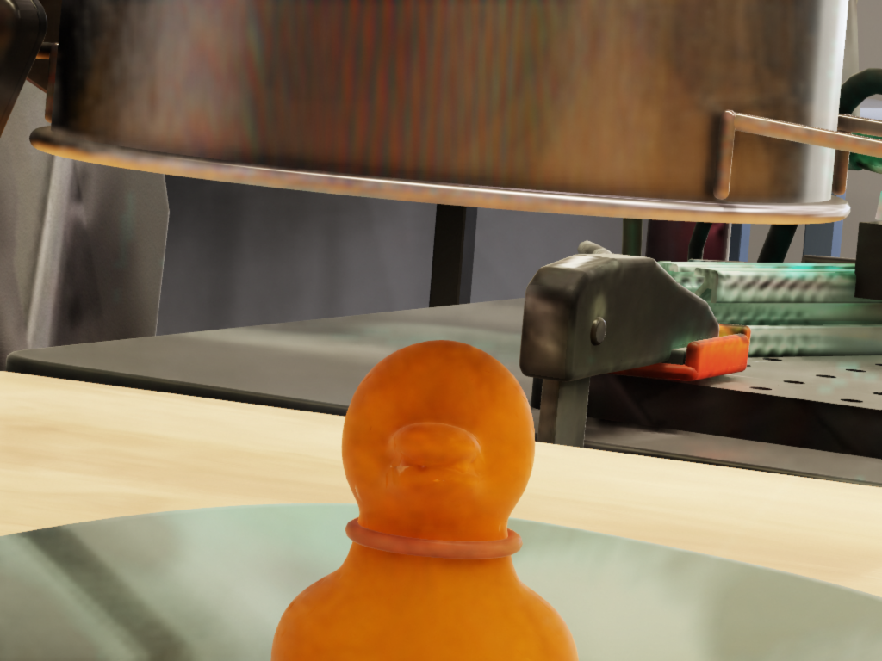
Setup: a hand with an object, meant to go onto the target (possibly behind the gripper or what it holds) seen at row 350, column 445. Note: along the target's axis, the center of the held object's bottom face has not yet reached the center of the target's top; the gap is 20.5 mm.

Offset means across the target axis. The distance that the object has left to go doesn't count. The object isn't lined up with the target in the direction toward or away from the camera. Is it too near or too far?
Too near
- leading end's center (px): (438, 182)
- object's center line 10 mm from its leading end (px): (446, 97)
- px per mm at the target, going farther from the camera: 0.8
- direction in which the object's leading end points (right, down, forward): [-0.09, 0.99, 0.09]
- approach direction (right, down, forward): [-0.08, 0.99, 0.09]
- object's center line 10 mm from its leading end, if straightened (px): (445, 97)
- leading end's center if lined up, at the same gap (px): (458, 181)
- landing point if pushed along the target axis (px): (425, 354)
